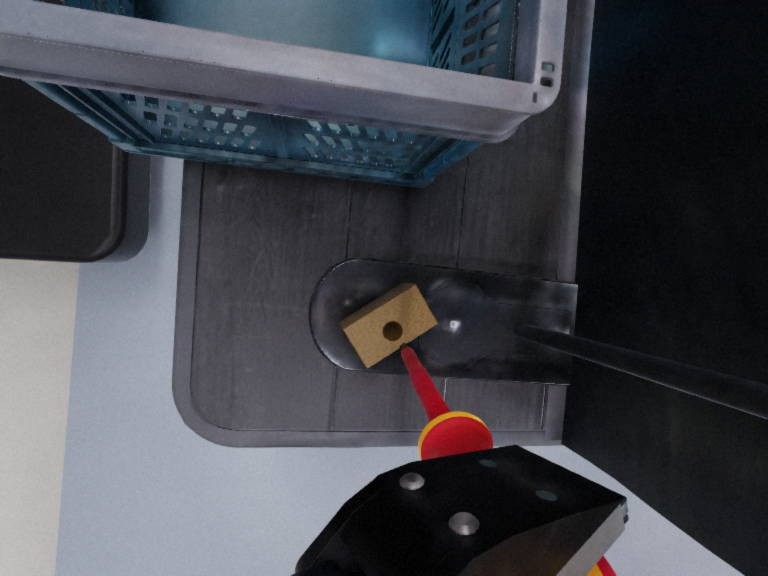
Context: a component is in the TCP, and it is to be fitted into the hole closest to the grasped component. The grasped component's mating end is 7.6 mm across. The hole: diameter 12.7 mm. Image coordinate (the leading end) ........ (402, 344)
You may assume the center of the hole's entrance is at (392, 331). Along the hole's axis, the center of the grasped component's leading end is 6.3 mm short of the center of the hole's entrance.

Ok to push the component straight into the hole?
No. Tilt the component's tail end 4° to the right and 8° toward the top of the picture, pivoting on its leading end. Move the component 4.9 mm to the left and 7.3 mm toward the top of the picture. Then slide it straight in.
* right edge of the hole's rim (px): (402, 330)
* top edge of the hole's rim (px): (392, 320)
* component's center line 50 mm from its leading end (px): (419, 377)
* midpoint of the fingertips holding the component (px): (575, 552)
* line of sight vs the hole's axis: 15°
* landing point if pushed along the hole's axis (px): (400, 342)
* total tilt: 9°
